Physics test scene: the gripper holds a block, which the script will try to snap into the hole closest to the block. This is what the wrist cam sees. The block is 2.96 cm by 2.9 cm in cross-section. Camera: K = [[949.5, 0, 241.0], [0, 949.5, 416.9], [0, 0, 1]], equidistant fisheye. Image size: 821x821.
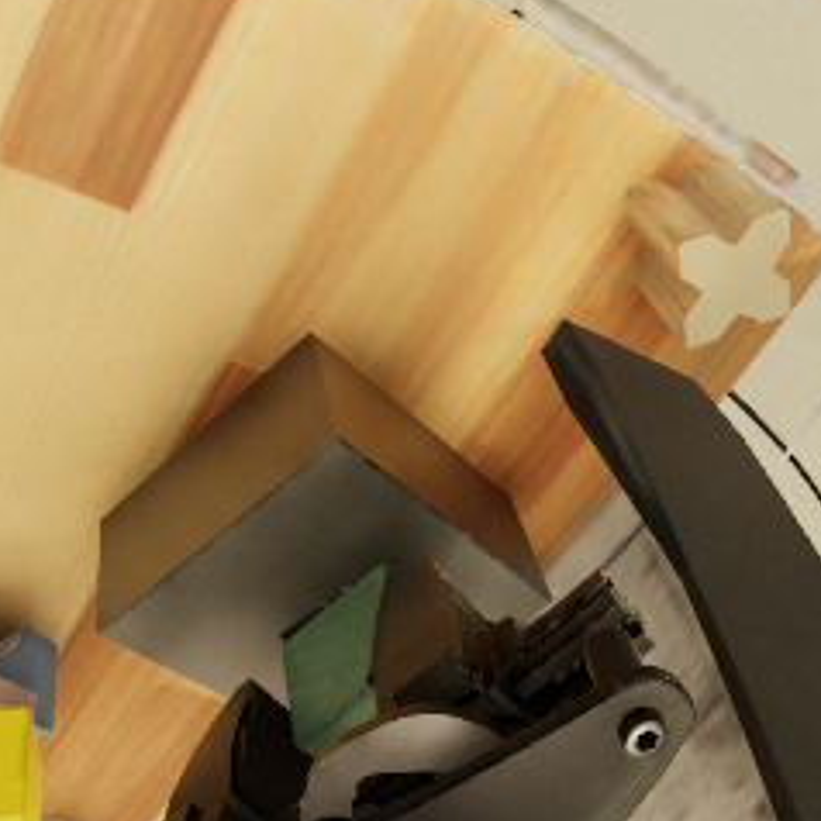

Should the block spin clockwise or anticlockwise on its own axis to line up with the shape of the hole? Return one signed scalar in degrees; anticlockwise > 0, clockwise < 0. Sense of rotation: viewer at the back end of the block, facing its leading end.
1
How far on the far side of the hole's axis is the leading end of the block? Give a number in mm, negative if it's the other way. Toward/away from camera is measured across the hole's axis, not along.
-4.7
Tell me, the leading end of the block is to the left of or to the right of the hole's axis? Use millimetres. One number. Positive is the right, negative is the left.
-0.8
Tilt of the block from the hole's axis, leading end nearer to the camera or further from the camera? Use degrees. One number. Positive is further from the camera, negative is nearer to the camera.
12
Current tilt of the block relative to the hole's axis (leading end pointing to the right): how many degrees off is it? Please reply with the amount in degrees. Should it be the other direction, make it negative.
-2
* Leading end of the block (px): (378, 637)
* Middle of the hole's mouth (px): (379, 627)
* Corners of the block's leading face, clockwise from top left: (277, 644), (386, 553), (475, 628), (370, 710)
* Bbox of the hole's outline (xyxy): [277, 555, 478, 687]
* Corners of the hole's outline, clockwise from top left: (277, 636), (389, 555), (478, 616), (370, 687)
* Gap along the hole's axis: 6.3 mm
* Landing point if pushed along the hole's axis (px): (372, 614)
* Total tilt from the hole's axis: 12°
